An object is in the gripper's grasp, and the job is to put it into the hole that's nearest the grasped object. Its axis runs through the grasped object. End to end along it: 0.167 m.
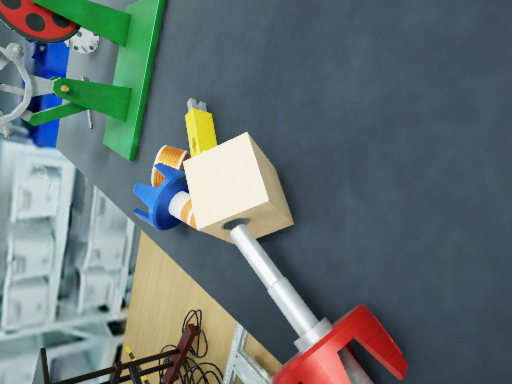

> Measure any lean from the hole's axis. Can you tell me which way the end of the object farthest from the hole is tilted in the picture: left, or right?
Right
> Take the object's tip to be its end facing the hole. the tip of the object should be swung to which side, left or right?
right
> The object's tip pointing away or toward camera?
away
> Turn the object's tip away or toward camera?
toward
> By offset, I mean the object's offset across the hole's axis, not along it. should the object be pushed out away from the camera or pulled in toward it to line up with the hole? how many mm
pushed out away from the camera, 3.7 mm
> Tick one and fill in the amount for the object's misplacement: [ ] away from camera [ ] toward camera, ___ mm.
Toward camera, 3.7 mm
